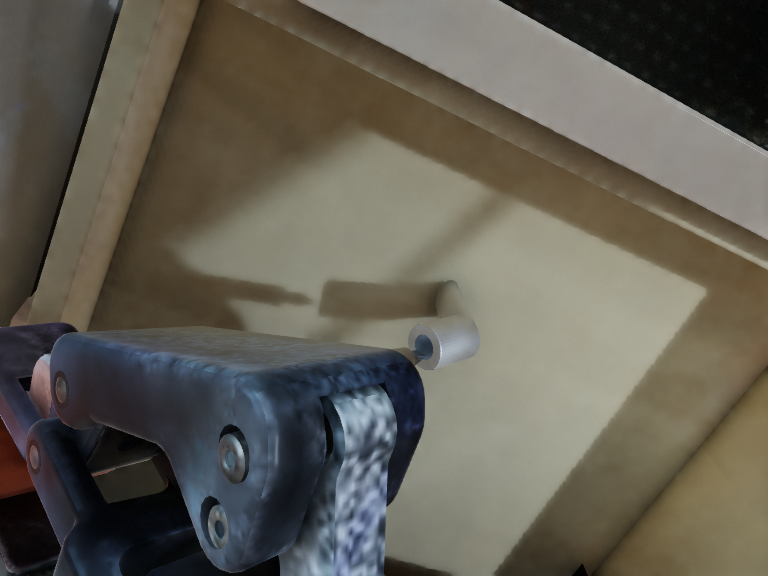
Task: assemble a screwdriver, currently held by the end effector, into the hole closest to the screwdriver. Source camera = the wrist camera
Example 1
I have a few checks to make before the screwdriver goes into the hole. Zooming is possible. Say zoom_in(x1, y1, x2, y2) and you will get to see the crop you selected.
zoom_in(390, 320, 490, 420)
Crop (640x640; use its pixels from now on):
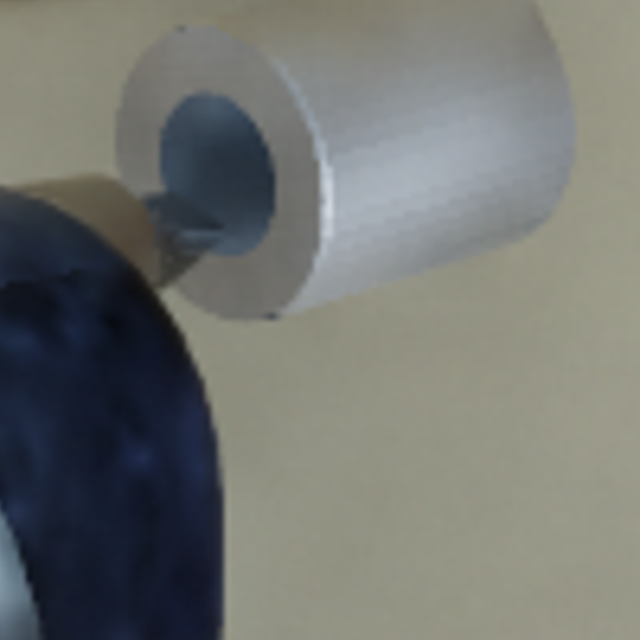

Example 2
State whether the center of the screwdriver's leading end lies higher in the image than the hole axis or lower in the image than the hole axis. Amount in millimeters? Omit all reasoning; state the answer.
3.4 mm lower

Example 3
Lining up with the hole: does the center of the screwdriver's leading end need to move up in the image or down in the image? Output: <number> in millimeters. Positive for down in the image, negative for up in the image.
-3.4

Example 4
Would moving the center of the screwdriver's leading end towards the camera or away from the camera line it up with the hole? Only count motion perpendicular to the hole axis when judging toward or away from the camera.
Away

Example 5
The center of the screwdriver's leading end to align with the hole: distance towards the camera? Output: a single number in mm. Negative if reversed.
-1.3

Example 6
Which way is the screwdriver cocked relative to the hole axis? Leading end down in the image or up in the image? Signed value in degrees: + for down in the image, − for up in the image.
+4.1

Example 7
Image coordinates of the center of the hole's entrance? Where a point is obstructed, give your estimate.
[217, 174]

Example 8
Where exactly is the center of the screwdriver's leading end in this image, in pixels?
[220, 232]

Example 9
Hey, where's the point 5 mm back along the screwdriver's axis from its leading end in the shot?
[167, 241]

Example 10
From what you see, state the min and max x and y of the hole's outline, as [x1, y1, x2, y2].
[159, 92, 275, 256]

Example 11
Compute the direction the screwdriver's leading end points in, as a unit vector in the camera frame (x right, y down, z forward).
[0.67, -0.03, 0.74]

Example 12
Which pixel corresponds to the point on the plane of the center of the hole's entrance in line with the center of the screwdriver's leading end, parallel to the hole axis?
[245, 224]

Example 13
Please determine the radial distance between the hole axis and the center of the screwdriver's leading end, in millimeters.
3.7
